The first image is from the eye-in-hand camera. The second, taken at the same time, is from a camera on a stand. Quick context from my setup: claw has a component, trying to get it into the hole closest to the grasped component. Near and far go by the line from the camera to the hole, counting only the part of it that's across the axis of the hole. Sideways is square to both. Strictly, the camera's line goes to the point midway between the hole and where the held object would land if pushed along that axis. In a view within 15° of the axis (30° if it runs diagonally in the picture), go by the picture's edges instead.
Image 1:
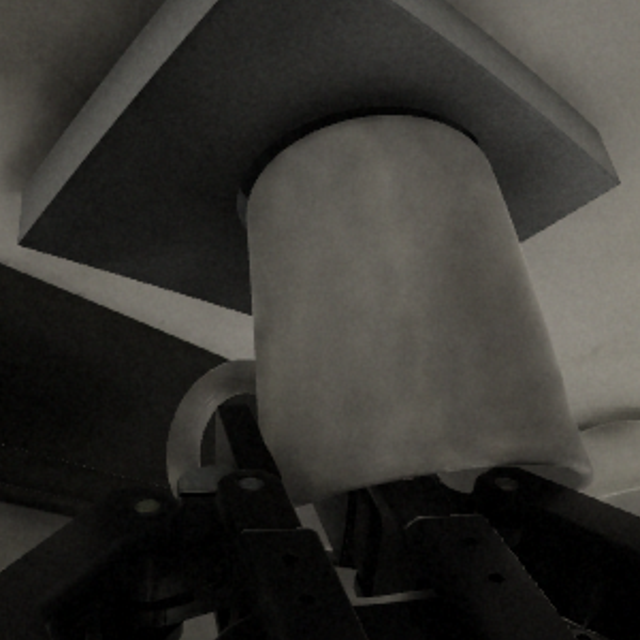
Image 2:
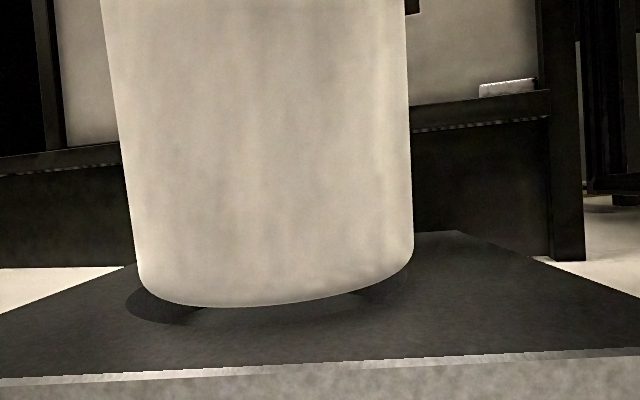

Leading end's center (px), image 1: (368, 191)
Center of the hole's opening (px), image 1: (365, 197)
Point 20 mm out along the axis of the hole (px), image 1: (378, 261)
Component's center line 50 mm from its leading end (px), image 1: (405, 373)
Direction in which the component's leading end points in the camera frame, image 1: [-0.03, -0.91, 0.41]
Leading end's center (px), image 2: (283, 271)
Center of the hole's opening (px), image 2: (272, 277)
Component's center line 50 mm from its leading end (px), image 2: (264, 65)
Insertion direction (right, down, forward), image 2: [0.07, 1.00, 0.03]
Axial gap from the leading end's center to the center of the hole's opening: 2 mm
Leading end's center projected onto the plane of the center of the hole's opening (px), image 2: (283, 280)
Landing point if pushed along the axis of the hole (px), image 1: (367, 184)
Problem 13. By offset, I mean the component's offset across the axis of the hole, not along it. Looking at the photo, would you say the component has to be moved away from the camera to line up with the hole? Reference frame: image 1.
Yes
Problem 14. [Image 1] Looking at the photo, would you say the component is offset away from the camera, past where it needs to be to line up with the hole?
No
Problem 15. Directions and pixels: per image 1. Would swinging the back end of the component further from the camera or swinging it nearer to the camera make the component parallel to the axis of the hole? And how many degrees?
Nearer, 0.7°
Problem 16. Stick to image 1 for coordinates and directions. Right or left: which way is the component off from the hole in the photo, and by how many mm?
Right, 1 mm
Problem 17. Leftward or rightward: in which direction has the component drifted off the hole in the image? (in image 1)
Rightward
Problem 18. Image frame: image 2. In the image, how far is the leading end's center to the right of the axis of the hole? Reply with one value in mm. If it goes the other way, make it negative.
+3
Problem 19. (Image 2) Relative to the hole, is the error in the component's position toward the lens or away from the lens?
Toward the lens
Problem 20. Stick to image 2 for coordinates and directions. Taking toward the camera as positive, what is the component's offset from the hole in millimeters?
4 mm
